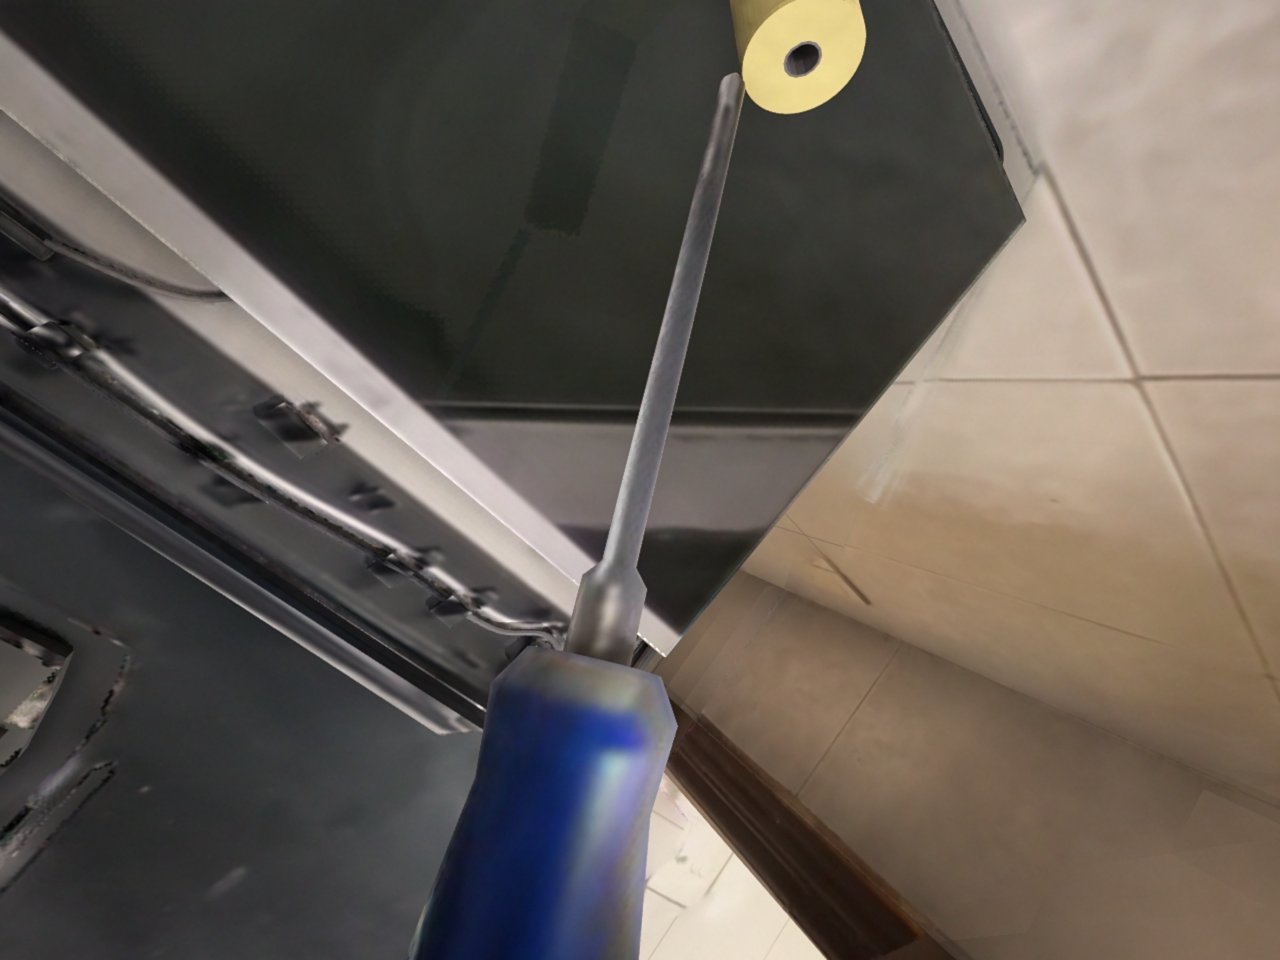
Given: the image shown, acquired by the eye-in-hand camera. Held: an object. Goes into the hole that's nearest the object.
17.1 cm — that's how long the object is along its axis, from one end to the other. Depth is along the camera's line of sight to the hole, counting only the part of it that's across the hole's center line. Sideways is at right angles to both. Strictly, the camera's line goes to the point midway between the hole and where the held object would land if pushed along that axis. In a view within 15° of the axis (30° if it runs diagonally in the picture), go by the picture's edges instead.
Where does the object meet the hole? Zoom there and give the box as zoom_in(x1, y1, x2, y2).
zoom_in(650, 0, 900, 250)
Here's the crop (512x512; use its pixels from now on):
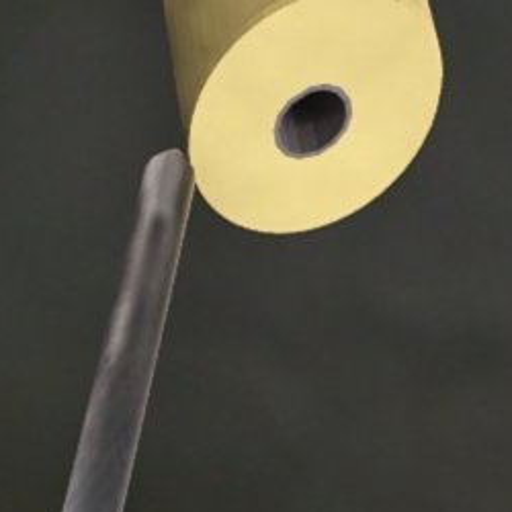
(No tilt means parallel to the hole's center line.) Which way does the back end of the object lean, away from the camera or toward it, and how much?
Toward the camera, 6 degrees.
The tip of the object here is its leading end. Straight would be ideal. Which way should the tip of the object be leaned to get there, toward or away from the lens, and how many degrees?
Toward the lens, 6°
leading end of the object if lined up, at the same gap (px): (314, 130)
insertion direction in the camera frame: [-0.06, -0.94, 0.34]
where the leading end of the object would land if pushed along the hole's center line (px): (174, 140)
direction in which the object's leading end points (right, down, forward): [0.20, -0.92, 0.34]
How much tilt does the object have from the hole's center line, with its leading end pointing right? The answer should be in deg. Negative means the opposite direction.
+14
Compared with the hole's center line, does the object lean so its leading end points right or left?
right
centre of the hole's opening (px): (312, 122)
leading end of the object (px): (175, 148)
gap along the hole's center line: 0.8 mm
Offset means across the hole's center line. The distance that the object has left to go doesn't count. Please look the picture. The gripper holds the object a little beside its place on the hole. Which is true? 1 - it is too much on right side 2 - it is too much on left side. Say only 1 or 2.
2
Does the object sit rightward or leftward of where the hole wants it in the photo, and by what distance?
Leftward, 9.5 mm
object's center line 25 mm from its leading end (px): (118, 412)
